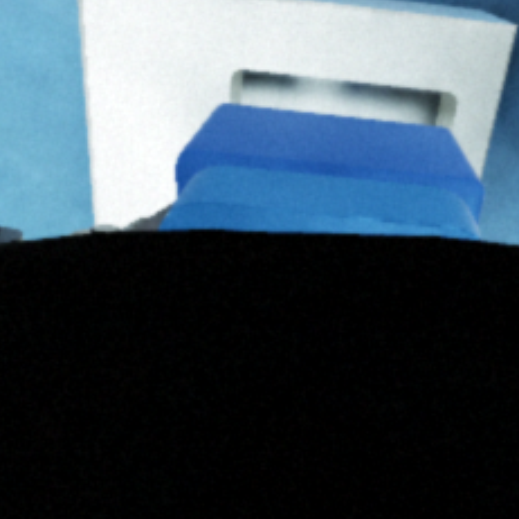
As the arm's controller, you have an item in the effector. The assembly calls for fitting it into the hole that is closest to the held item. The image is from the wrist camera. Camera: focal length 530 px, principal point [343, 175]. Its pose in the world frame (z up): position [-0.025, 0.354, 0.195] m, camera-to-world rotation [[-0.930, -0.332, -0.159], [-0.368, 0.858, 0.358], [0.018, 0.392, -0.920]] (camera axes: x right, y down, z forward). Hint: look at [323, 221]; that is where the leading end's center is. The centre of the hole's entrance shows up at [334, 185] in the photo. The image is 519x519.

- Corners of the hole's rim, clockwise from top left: [230, 67], [459, 93], [420, 283], [224, 266]
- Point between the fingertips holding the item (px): [321, 253]
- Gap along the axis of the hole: 15.0 mm
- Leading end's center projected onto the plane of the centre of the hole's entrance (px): [324, 199]
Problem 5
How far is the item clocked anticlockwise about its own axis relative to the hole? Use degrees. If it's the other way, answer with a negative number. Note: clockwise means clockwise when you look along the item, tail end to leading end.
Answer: 0
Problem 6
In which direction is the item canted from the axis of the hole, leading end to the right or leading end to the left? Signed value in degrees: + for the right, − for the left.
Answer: 1
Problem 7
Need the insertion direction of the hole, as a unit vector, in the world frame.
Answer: [0.00, 0.00, -1.00]
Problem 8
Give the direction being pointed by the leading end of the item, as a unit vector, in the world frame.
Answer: [-0.01, -0.01, -1.00]
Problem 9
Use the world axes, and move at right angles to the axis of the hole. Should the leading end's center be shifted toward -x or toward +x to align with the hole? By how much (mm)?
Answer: 1.1 mm -x
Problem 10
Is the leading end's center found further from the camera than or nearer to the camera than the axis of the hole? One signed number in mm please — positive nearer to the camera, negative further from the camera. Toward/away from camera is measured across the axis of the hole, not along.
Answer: -4.8
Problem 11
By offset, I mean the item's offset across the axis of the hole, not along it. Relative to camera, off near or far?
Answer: Far
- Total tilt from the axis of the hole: 1°
